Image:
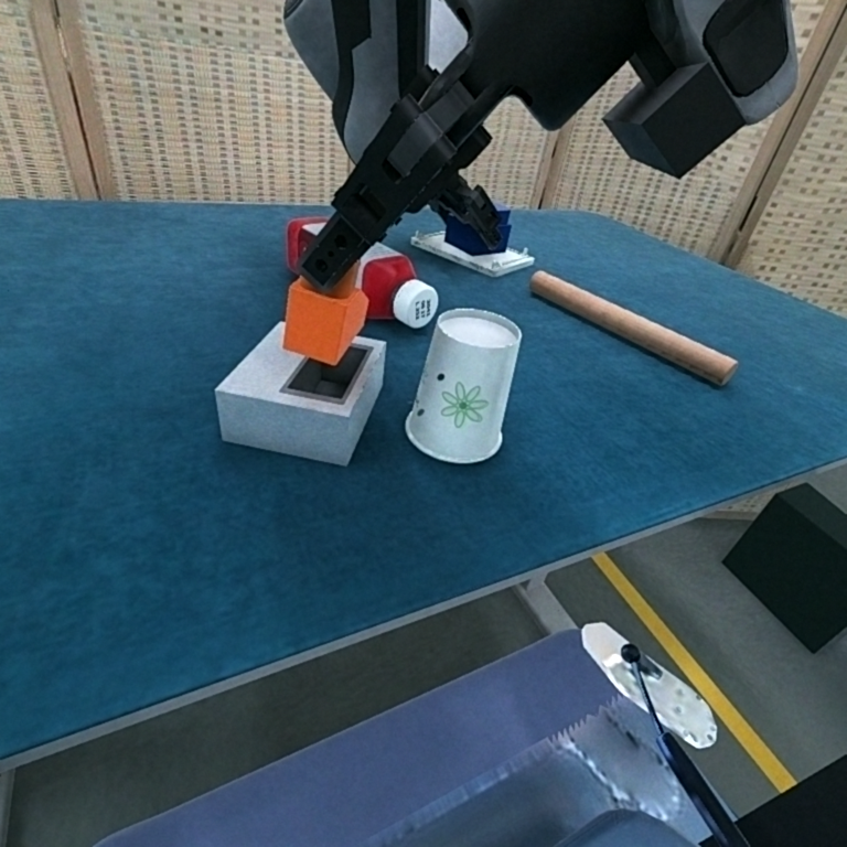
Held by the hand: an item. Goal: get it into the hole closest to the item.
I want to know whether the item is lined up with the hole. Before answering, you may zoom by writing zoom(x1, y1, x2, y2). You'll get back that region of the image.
zoom(210, 280, 400, 470)
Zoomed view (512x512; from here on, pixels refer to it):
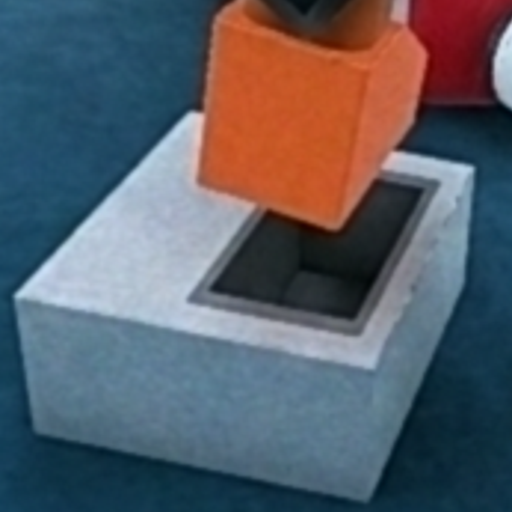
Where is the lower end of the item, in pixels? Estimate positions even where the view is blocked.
(313, 150)
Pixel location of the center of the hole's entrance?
(325, 235)
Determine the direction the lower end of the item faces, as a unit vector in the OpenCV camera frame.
[-0.27, 0.78, 0.56]
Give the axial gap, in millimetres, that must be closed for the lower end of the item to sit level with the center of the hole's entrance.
27.9 mm
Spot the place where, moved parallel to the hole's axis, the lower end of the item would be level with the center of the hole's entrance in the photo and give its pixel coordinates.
(311, 252)
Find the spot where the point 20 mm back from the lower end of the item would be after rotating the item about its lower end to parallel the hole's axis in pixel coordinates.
(314, 69)
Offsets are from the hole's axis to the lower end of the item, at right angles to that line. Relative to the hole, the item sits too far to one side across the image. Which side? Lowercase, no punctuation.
left
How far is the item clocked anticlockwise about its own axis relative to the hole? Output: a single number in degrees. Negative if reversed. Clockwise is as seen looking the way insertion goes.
0
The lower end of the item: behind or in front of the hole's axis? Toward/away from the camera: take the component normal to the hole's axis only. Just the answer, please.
in front
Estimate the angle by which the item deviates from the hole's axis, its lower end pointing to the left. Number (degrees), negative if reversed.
8
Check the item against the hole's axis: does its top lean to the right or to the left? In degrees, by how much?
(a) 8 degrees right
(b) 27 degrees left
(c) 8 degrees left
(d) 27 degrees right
a
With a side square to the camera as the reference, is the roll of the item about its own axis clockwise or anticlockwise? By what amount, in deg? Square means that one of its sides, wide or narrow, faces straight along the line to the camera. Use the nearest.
14 degrees clockwise
